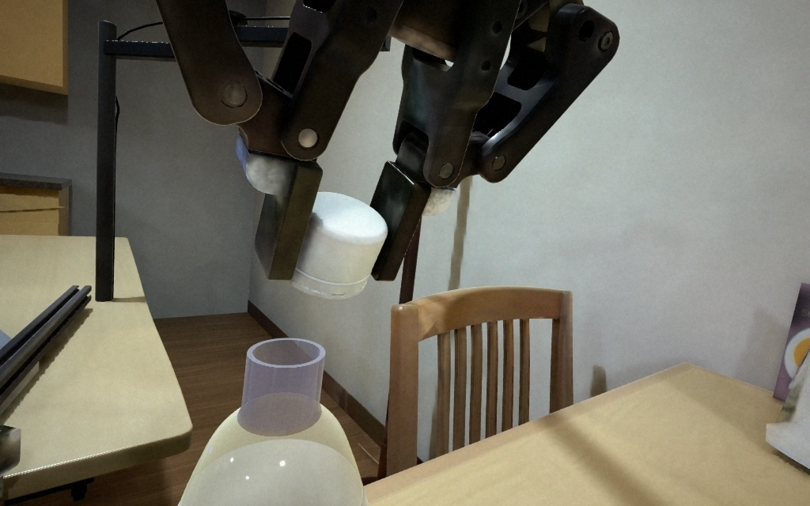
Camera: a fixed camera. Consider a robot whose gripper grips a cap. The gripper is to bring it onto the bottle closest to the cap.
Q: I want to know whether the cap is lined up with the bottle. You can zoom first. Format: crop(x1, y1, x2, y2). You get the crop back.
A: crop(160, 130, 430, 400)
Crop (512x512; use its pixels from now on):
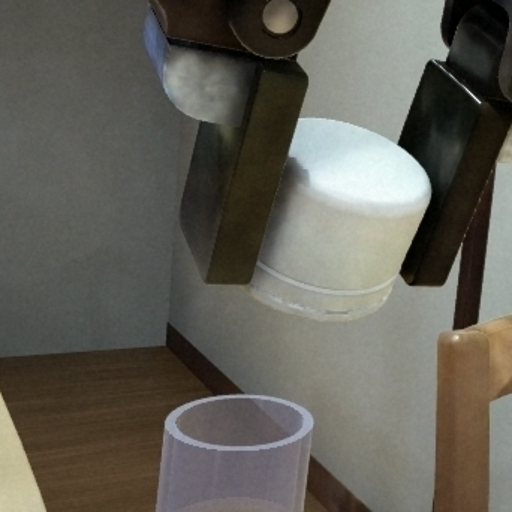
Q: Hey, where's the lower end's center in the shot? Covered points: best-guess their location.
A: (308, 266)
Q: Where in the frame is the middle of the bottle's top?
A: (241, 419)
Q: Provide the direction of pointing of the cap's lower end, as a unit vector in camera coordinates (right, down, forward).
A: [-0.37, 0.80, 0.47]
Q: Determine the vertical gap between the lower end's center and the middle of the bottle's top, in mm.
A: 26.4
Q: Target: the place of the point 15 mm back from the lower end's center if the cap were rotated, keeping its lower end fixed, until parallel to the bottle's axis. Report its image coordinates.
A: (315, 184)
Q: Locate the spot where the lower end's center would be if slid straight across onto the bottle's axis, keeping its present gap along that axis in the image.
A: (253, 271)
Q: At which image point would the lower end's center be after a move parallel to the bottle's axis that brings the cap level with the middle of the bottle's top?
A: (296, 404)
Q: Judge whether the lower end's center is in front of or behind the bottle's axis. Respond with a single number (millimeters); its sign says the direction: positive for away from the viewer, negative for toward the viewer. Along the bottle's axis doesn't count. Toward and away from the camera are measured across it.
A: +7.7
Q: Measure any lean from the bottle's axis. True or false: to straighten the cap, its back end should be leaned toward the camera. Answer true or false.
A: false
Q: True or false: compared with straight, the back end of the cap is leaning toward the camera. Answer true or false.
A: true
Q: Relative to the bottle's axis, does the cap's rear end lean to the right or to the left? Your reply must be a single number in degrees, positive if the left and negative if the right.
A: -11
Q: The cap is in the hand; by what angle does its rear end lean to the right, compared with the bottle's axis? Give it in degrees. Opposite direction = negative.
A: +11
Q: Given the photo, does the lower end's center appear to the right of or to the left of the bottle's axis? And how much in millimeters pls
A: 9.4 mm right
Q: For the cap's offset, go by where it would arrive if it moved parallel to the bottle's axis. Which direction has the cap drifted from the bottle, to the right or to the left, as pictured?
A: It has drifted to the right.
